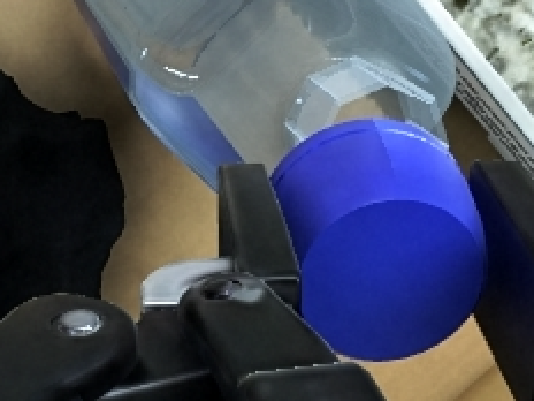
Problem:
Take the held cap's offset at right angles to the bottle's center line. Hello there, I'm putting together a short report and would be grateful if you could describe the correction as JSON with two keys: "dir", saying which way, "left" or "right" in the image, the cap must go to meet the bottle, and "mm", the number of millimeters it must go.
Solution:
{"dir": "right", "mm": 15}

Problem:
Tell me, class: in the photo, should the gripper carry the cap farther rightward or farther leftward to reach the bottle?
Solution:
It should carry it farther rightward.

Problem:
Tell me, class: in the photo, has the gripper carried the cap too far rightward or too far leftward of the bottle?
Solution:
It has carried it too far leftward.

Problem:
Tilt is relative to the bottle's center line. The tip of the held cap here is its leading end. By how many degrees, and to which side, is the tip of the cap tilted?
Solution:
9° to the right

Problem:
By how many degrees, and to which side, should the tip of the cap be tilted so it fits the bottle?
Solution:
9° to the left

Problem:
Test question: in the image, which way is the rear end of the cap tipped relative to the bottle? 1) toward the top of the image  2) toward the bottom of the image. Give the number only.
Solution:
2
